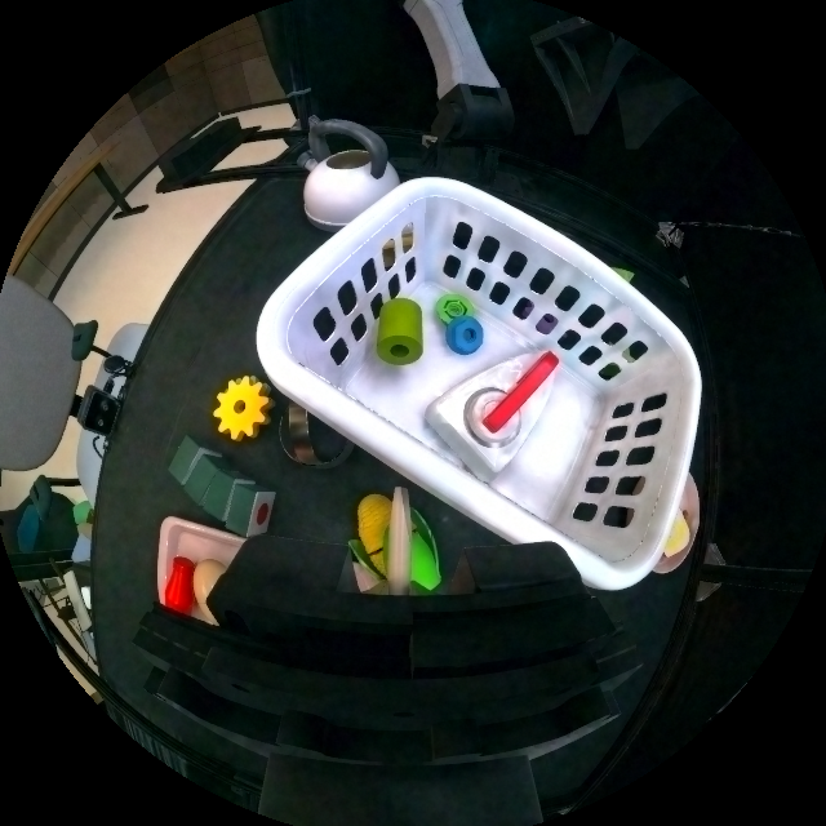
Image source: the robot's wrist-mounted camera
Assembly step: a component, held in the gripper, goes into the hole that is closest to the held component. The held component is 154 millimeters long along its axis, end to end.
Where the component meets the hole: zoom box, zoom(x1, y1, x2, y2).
zoom(190, 240, 560, 610)
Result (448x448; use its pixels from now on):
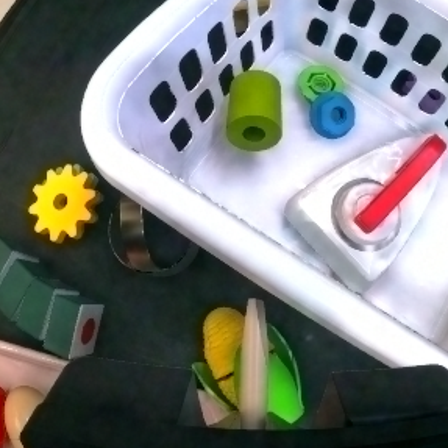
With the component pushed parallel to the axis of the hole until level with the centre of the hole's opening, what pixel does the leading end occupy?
[259, 131]
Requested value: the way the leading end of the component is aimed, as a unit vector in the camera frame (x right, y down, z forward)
[0.02, -0.95, 0.31]
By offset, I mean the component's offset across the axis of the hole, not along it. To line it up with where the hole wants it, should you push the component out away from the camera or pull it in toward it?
Push out
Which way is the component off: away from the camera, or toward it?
toward
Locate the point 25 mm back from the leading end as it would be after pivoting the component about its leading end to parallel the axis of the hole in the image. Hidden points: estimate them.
[255, 355]
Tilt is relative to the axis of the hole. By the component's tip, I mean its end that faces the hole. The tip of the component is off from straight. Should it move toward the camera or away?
away
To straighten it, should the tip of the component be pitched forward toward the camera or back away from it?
The tip should be pitched back away from the camera.
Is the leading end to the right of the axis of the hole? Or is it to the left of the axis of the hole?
right
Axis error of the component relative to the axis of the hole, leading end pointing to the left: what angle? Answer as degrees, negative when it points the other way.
-0.8
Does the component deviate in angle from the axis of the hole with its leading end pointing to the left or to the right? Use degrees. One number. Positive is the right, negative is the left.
0.8
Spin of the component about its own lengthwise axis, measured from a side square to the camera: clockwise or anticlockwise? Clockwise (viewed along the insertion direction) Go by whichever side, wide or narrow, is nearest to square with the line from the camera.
anticlockwise
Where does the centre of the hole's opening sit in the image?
[253, 134]
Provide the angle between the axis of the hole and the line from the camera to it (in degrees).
49.1
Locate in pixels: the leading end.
[256, 299]
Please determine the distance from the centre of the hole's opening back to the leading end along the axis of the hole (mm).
96.0
